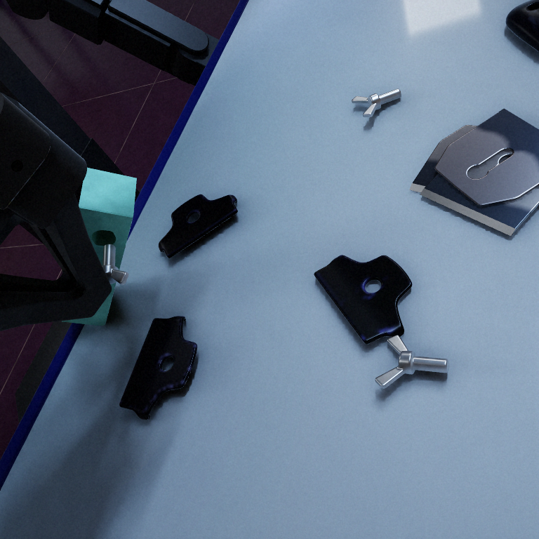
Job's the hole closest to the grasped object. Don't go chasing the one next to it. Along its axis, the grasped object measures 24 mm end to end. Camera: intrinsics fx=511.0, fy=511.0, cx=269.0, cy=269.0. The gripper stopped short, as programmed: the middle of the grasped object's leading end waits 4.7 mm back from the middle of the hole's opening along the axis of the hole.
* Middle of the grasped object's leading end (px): (109, 246)
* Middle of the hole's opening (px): (103, 238)
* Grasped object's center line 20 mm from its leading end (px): (108, 286)
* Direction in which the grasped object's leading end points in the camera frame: [-0.15, -0.81, 0.56]
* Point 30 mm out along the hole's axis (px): (96, 295)
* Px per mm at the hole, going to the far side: 1.6
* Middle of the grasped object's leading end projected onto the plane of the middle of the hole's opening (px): (110, 238)
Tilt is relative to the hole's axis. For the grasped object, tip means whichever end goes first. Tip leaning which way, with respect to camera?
Toward the camera.
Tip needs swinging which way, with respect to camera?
Away from the camera.
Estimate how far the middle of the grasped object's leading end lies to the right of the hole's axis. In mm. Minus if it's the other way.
3
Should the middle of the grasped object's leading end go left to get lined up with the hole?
Yes
